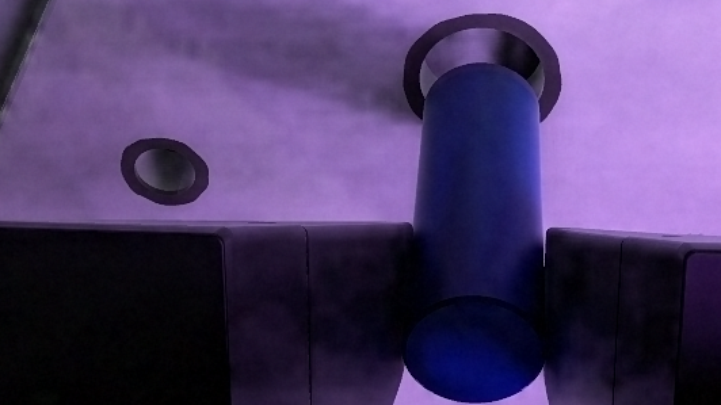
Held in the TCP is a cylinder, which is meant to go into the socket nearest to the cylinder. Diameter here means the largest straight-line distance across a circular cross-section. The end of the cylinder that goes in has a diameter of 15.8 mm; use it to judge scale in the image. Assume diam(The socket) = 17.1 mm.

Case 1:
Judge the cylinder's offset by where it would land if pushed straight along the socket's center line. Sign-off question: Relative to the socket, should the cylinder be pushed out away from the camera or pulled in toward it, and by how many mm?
In toward the camera, 2.8 mm
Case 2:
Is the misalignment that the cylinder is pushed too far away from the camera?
Yes
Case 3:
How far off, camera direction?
2.8 mm too far from the camera.
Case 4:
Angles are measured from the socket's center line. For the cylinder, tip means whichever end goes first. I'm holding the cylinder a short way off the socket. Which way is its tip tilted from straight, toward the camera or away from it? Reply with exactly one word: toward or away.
away
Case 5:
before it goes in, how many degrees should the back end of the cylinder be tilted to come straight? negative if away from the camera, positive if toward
-5°
